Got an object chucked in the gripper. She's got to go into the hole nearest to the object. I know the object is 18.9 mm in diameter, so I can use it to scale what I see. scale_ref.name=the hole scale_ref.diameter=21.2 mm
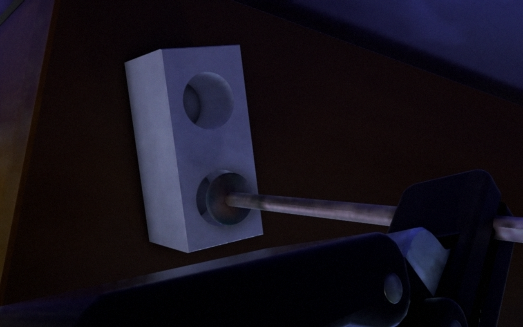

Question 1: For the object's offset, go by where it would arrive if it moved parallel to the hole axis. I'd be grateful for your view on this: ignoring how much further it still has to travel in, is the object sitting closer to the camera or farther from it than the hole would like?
closer
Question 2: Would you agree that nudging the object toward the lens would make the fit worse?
Yes
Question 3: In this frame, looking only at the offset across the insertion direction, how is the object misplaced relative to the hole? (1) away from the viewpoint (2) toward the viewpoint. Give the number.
2
